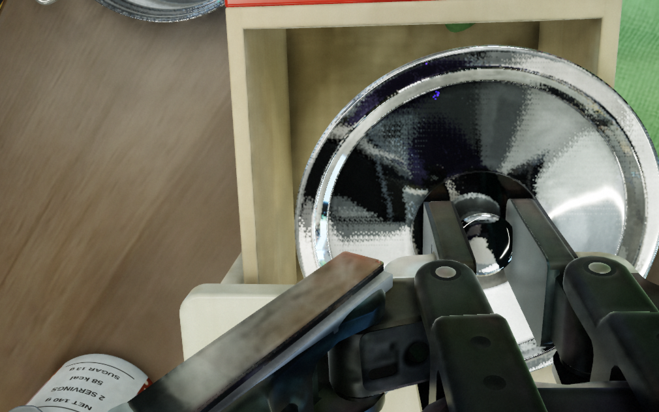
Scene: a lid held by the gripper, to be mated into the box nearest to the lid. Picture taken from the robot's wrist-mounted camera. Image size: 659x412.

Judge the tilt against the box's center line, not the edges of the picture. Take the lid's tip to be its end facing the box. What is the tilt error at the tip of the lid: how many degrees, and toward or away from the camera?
6° toward the camera

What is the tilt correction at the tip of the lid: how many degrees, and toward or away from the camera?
6° away from the camera

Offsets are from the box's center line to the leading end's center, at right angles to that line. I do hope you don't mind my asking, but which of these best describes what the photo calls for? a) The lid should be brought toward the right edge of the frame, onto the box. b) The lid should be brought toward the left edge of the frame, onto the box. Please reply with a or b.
b

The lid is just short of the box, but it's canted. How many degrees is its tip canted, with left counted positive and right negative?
+2°

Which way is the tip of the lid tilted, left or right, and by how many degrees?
Left, 2 degrees

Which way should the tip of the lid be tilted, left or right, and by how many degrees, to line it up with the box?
Right, 2 degrees
